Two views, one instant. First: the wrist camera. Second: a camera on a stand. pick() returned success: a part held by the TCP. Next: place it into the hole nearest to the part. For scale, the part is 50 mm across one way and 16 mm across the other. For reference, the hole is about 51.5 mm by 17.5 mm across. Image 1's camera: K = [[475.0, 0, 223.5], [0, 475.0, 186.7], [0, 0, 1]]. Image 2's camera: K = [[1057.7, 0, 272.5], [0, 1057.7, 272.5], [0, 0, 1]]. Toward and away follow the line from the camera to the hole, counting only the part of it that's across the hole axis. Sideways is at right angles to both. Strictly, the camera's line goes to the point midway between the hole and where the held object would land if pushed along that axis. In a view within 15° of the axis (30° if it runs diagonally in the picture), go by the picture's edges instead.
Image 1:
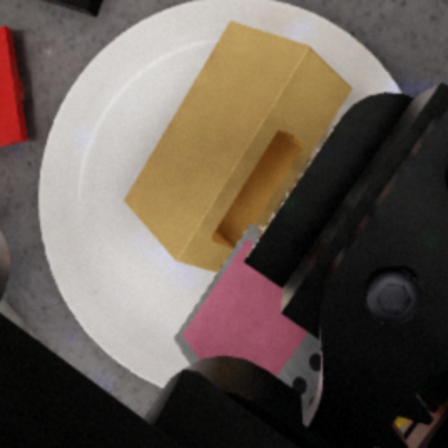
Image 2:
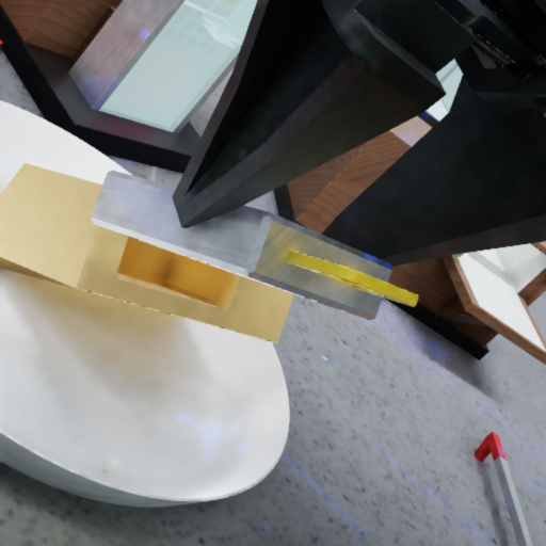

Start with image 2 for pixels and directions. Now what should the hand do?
Shift the part 13.0 mm down in the image and 32.2 mm away from the camera. Then guide it straight in.
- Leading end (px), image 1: (223, 284)
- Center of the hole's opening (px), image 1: (258, 191)
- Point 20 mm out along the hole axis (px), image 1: (290, 215)
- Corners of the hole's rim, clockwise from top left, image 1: (280, 126), (305, 144), (237, 250), (209, 240)
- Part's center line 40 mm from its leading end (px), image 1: (296, 366)
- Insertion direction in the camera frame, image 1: [-0.54, -0.43, 0.72]
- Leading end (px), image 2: (162, 219)
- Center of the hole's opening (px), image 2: (183, 270)
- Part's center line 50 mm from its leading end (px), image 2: (274, 254)
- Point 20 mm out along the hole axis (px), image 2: (221, 283)
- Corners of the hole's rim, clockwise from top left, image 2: (132, 225), (244, 263), (228, 311), (114, 277)
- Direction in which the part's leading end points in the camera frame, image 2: [-0.66, -0.22, 0.72]
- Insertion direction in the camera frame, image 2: [-0.67, -0.22, 0.71]
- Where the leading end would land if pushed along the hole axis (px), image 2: (120, 207)
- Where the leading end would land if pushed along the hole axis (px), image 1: (193, 251)
